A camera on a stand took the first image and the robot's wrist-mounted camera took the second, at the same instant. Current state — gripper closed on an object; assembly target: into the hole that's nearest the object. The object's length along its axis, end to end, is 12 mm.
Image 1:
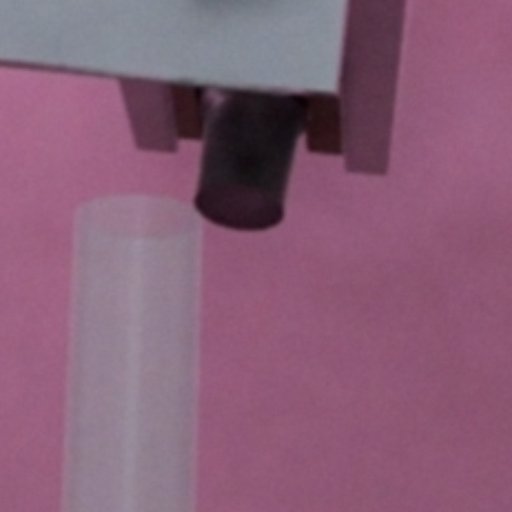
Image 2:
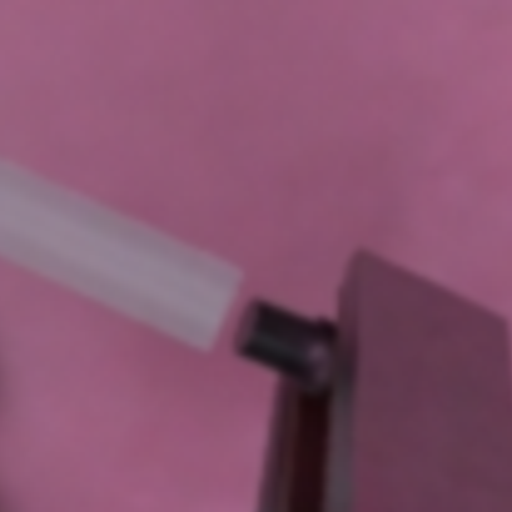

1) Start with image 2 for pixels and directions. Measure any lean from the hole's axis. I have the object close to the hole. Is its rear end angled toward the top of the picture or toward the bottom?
Top
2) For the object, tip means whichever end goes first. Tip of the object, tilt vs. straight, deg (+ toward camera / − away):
12°
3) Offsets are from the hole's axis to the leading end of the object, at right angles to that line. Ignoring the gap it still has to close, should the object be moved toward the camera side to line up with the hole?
Yes
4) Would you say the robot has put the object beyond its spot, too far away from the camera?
Yes
